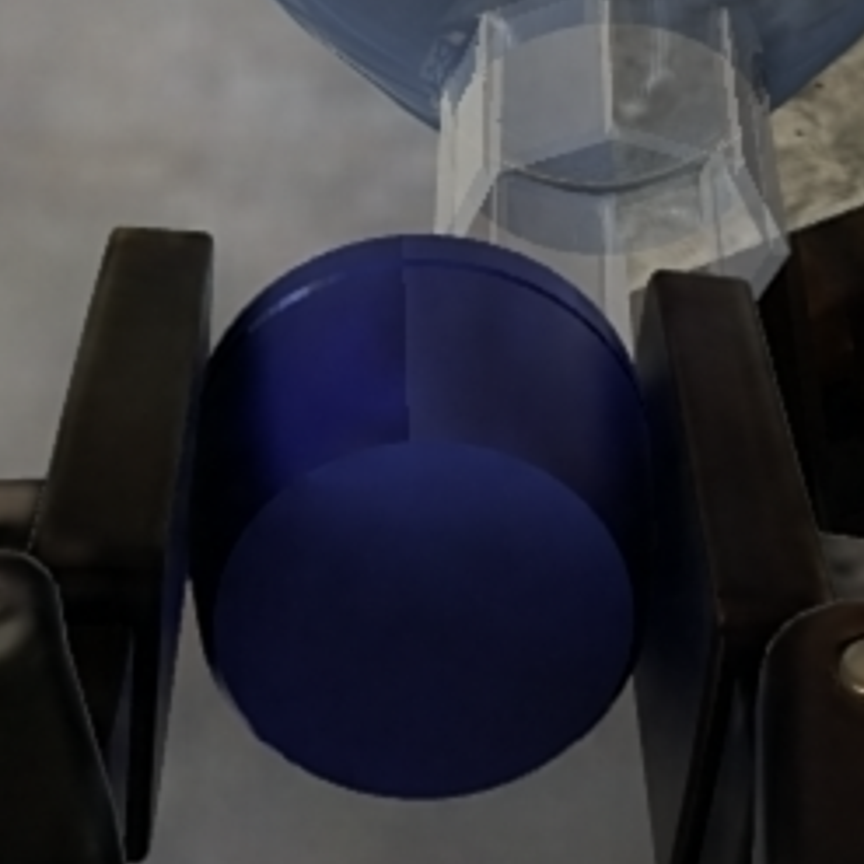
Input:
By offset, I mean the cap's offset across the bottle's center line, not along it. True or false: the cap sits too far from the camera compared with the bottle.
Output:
True
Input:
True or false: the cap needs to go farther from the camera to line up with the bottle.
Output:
False
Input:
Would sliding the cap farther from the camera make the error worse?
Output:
Yes
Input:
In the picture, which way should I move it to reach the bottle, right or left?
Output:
right
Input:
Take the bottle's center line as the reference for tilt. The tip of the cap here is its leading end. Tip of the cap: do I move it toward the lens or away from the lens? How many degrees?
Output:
Toward the lens, 21°
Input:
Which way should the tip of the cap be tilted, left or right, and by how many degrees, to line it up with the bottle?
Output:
Right, 3 degrees
